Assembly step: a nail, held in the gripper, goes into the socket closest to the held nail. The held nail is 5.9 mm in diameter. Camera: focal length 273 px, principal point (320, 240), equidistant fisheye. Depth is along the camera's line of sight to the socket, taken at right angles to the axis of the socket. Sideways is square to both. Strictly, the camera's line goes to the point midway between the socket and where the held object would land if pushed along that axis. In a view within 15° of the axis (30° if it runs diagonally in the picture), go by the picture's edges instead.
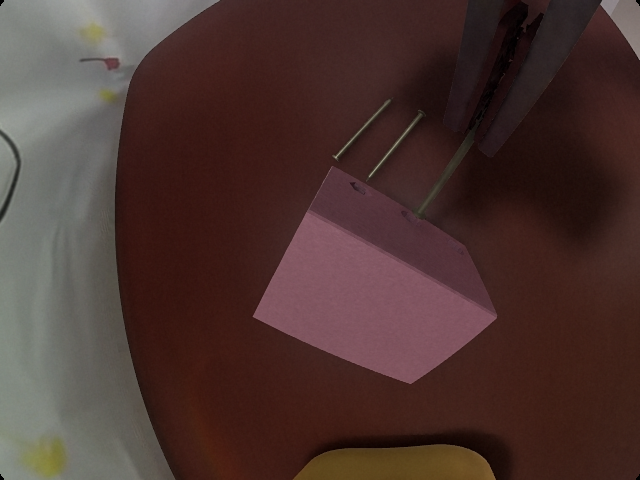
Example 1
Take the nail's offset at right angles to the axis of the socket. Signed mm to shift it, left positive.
0.9 mm
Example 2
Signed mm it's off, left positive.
-0.9 mm
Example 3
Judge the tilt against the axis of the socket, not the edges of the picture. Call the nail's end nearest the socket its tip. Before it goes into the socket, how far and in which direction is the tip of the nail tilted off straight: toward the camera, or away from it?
10.9° away from the camera
